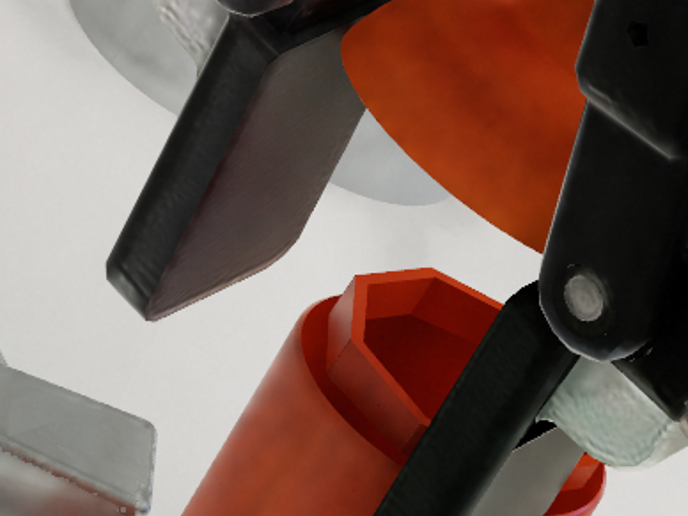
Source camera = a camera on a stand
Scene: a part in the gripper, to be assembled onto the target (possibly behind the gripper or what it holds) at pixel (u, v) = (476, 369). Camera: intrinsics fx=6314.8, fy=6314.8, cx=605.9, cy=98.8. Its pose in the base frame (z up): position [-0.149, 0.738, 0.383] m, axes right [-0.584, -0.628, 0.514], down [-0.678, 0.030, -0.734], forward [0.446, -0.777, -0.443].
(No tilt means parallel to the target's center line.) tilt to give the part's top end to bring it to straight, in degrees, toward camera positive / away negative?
+9°
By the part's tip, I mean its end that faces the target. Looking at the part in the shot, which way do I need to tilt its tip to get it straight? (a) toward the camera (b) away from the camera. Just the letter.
b
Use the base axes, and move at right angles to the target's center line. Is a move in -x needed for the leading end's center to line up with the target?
yes
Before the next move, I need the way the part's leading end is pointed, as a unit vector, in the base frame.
[-0.01, 0.17, -0.99]
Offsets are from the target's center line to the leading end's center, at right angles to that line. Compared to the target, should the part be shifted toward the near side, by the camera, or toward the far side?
Toward the far side, 13.6 mm.
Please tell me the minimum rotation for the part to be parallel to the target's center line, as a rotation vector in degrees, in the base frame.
[-10, 0, 0]
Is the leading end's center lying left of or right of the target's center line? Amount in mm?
10.4 mm left
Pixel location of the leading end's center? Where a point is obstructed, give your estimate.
(491, 155)
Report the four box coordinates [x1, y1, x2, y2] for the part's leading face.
[339, 28, 641, 287]
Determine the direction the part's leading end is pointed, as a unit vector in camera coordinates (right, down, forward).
[-0.61, 0.73, 0.30]
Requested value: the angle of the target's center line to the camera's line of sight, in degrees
61
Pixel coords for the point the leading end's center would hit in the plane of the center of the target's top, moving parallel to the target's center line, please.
(347, 363)
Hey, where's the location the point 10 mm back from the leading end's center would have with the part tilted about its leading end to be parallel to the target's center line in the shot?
(546, 76)
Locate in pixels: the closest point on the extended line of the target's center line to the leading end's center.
(620, 165)
